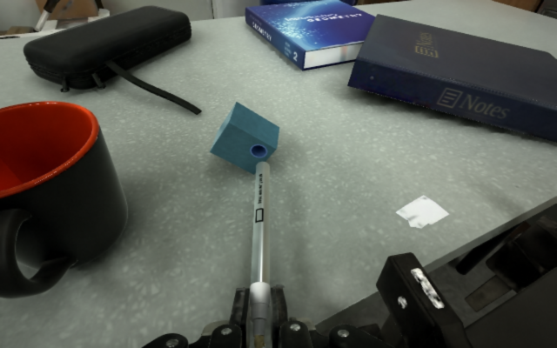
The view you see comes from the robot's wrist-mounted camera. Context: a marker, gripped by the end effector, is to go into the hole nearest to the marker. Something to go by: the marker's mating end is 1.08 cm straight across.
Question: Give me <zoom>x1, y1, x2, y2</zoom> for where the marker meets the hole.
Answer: <zoom>210, 110, 310, 210</zoom>
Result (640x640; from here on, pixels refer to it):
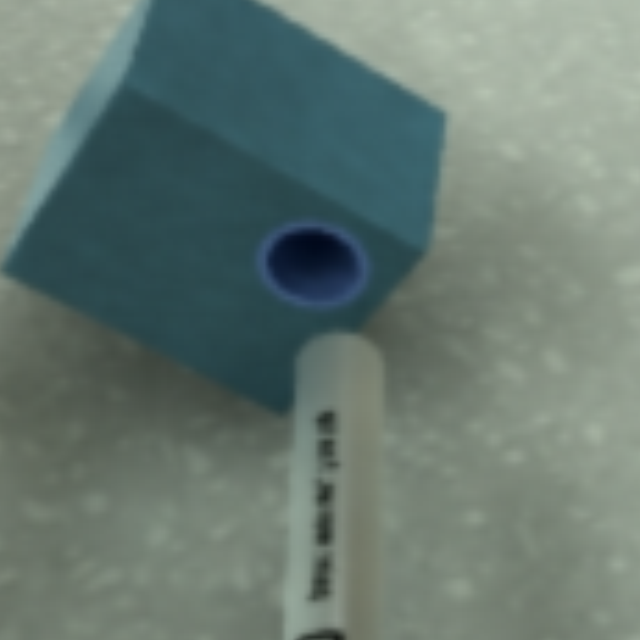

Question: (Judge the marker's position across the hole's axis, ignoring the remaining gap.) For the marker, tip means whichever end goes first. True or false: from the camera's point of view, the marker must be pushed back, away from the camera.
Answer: True

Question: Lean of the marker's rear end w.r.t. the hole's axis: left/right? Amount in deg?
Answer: 6° right

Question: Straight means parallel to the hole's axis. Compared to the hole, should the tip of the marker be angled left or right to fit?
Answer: Right.

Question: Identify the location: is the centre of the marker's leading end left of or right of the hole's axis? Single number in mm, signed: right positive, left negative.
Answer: 6
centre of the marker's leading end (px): (339, 358)
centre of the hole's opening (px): (313, 265)
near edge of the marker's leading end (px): (346, 327)
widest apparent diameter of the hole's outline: 94 px
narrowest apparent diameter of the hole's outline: 71 px
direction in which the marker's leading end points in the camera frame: [-0.03, -0.70, 0.71]
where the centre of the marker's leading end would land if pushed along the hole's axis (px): (358, 254)
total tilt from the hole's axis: 6°
